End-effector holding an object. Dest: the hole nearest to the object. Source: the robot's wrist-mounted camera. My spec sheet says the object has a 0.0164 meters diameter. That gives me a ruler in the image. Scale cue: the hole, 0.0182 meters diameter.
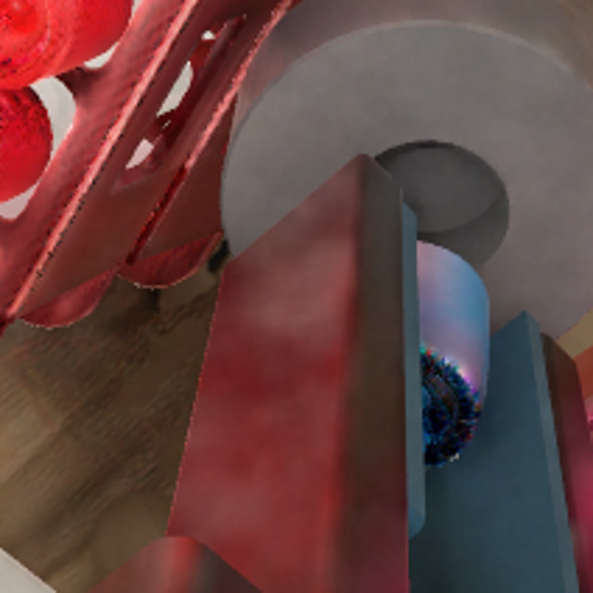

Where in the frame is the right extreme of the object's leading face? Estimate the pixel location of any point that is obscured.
[490, 312]
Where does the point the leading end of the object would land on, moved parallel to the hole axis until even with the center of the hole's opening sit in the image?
[411, 210]
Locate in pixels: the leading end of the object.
[408, 309]
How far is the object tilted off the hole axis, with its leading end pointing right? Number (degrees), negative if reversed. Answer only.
+1
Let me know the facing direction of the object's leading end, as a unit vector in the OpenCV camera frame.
[0.04, -0.53, 0.85]
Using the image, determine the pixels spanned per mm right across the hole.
9.0
